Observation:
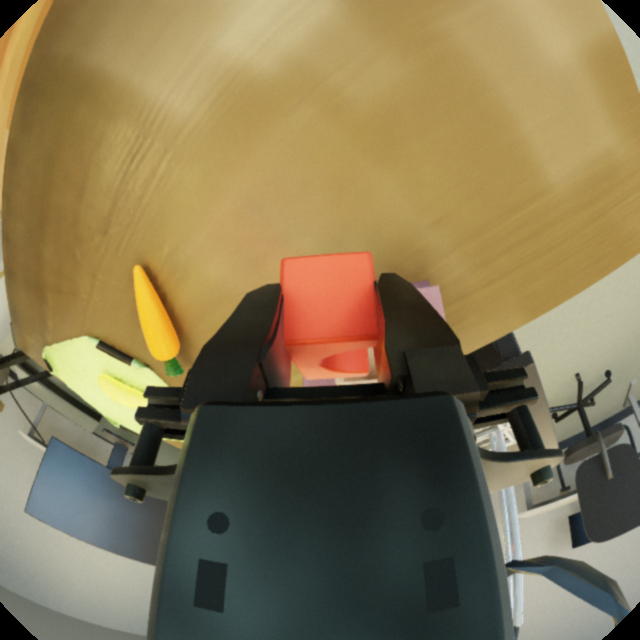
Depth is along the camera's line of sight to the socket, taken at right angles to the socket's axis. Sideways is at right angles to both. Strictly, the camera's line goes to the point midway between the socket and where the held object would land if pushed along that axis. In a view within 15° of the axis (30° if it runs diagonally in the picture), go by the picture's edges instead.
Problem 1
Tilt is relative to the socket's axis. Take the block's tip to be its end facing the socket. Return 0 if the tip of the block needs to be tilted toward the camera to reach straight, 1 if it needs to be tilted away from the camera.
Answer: 0

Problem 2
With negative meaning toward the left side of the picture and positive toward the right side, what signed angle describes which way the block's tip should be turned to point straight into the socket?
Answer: +8°

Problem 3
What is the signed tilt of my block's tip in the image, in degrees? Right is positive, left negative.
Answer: -8°

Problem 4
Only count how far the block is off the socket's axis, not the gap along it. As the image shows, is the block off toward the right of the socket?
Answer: No
